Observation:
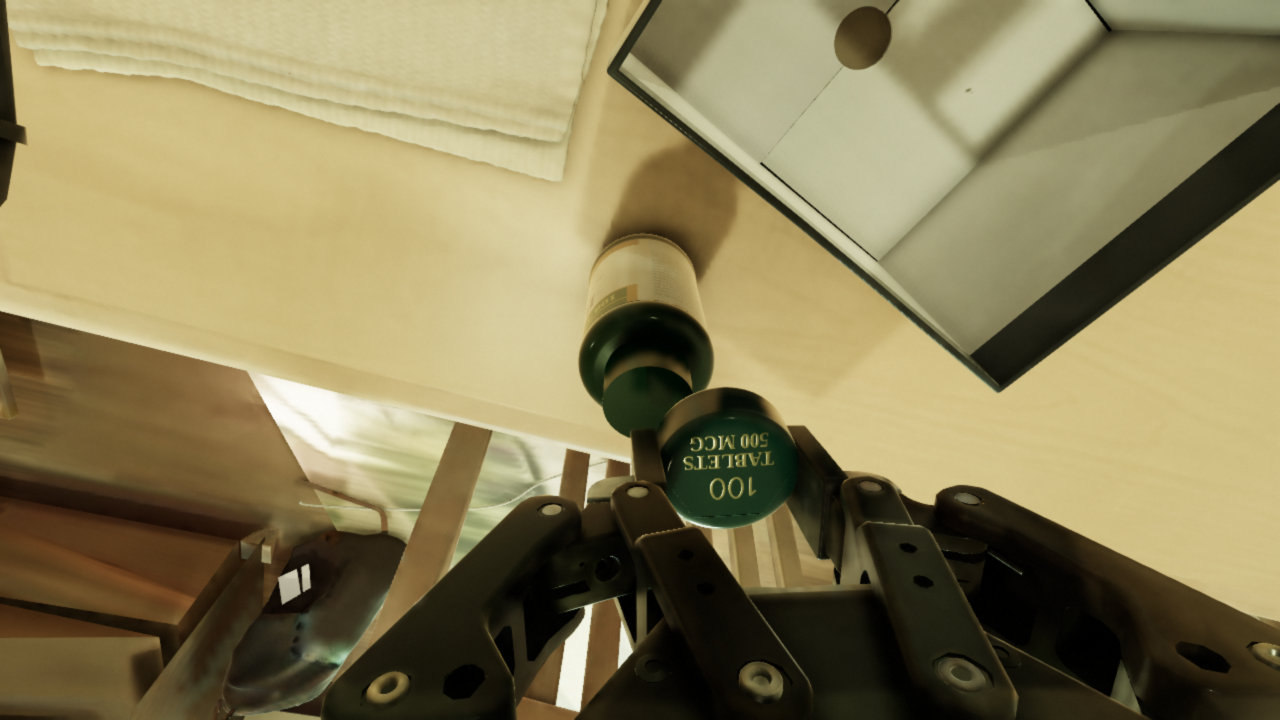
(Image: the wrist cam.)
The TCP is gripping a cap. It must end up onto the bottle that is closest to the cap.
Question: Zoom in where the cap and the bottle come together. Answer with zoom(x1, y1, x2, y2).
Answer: zoom(540, 260, 920, 640)
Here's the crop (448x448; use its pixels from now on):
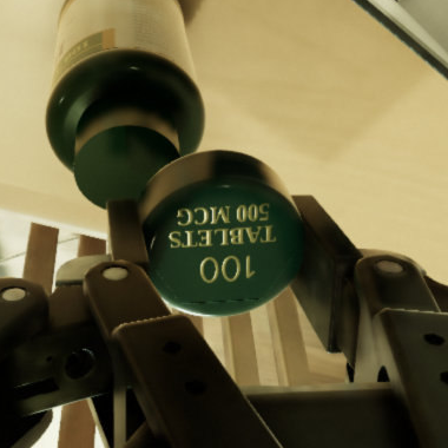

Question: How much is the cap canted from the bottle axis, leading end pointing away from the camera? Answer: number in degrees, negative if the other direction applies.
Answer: 5

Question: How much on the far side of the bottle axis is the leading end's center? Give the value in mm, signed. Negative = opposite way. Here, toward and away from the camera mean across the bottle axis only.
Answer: -0.1

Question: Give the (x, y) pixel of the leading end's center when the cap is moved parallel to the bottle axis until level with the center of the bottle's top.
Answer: (200, 161)

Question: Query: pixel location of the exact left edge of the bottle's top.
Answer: (74, 177)

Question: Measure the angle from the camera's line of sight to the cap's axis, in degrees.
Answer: 36 deg

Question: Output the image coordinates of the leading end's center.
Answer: (212, 217)

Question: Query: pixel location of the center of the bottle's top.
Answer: (128, 171)

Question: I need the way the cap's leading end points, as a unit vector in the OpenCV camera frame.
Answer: [-0.01, -0.44, 0.90]

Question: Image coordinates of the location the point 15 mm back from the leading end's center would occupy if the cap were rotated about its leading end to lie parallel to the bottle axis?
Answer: (221, 259)
